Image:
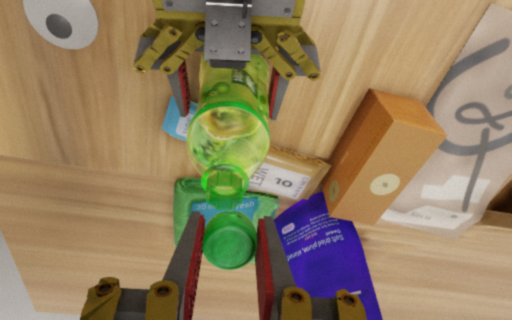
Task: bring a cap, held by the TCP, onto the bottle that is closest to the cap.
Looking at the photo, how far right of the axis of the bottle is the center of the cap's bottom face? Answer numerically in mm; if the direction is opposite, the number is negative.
4.8
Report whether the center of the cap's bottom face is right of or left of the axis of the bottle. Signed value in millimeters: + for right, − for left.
4.8
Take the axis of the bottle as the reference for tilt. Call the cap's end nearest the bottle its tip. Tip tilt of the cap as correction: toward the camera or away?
As correction, the tip should be tilted 20° toward the camera.
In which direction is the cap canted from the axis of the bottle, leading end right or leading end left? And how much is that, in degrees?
0°
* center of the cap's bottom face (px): (230,231)
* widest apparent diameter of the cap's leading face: 49 px
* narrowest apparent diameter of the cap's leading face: 42 px
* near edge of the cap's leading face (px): (231,210)
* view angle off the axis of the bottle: 47°
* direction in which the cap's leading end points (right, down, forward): [-0.06, -0.34, 0.94]
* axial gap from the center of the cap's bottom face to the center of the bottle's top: 26.1 mm
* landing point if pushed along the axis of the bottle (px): (231,198)
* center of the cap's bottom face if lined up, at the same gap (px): (221,230)
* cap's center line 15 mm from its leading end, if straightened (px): (229,254)
